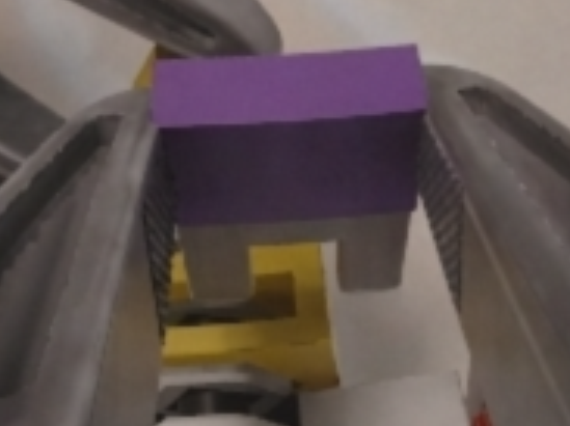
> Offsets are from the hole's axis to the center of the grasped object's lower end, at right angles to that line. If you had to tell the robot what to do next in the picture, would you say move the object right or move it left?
I'd say move it left.
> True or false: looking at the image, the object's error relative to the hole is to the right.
True
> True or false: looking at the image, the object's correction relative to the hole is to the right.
False
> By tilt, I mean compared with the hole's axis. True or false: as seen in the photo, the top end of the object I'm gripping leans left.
False
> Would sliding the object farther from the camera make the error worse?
No
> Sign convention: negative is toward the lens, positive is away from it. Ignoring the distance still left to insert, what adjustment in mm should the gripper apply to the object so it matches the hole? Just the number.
3.8
